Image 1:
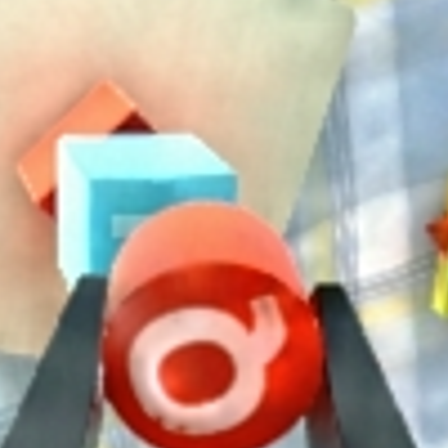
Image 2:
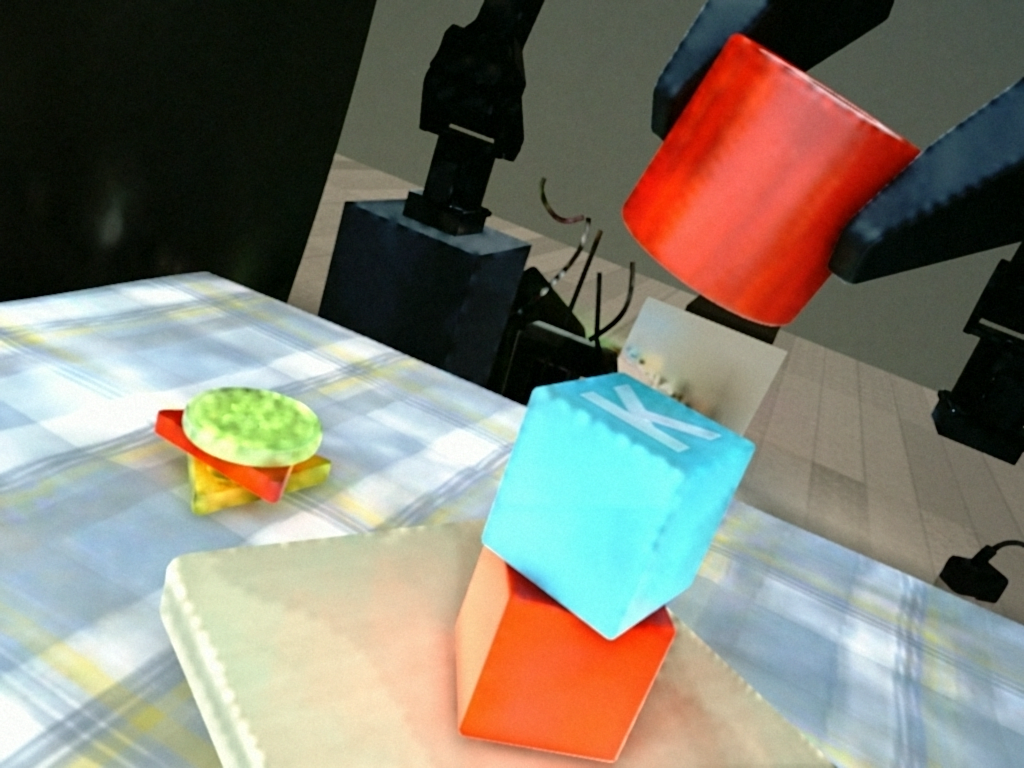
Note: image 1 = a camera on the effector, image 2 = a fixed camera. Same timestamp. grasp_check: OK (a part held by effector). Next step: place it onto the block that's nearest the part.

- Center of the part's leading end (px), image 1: [204, 290]
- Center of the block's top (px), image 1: [162, 250]
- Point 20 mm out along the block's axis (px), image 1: [193, 291]
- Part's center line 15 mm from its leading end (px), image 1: [208, 328]
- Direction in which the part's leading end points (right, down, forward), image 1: [-0.06, -0.39, 0.92]
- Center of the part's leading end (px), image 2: [705, 264]
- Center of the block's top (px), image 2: [649, 416]
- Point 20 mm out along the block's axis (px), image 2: [694, 304]
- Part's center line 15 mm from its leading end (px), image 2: [767, 178]
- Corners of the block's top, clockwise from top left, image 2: [530, 385], [622, 369], [760, 444], [684, 477]
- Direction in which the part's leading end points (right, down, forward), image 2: [-0.47, 0.74, 0.48]
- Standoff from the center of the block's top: 26.9 mm
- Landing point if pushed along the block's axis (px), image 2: [642, 419]
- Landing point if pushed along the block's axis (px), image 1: [161, 235]
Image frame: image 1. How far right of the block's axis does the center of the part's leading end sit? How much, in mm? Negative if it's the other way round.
-0.2
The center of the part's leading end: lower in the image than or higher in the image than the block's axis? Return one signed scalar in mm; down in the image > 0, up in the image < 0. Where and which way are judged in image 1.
-3.1
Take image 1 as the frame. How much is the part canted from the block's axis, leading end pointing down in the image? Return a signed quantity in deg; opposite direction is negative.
2
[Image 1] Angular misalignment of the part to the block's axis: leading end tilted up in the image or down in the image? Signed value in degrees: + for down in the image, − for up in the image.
2
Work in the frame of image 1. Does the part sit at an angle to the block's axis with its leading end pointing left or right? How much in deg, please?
15 degrees right
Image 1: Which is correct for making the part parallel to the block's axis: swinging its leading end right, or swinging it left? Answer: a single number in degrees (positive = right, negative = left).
-15
